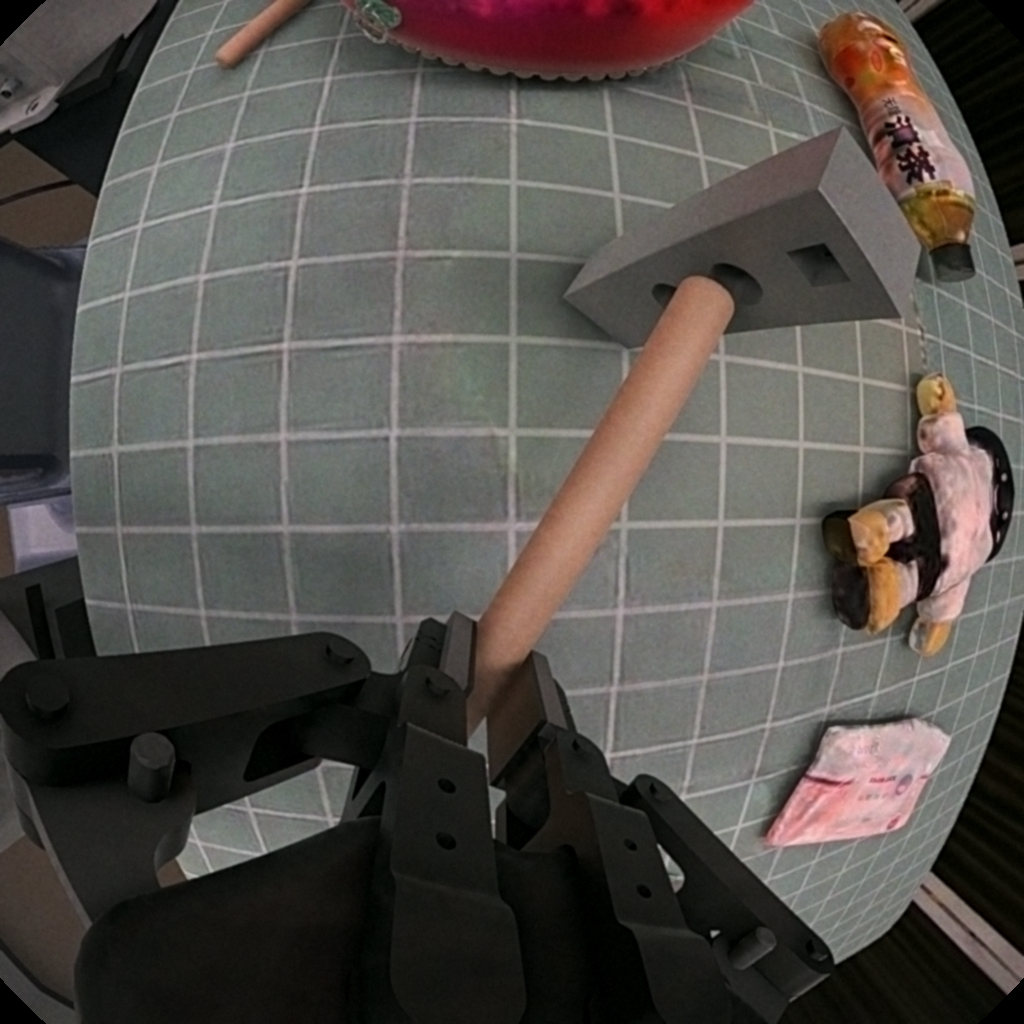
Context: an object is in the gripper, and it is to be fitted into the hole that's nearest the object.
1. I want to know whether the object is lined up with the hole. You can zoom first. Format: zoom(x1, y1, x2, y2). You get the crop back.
zoom(540, 180, 780, 420)
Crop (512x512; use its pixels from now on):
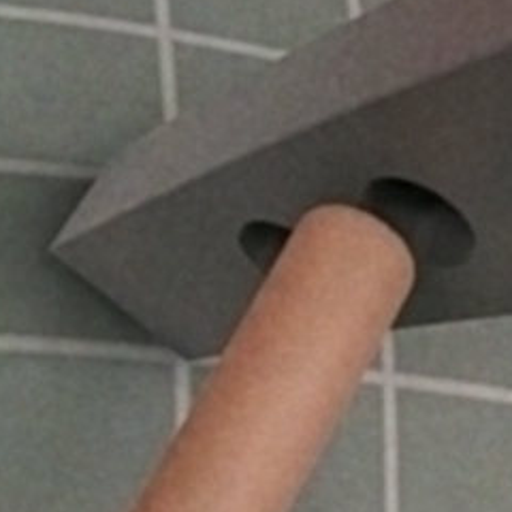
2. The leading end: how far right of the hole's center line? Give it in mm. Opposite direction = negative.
-4.8
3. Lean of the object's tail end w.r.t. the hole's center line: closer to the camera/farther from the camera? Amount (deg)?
5.3° farther
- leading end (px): (366, 234)
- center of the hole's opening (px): (416, 223)
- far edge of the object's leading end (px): (355, 256)
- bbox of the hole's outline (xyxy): [358, 176, 476, 267]
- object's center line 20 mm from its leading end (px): (295, 360)
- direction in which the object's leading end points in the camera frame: [0.51, -0.85, -0.12]
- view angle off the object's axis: 62.0°
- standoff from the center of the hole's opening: 5.8 mm
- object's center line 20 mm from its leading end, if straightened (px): (297, 354)
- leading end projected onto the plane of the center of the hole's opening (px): (384, 202)
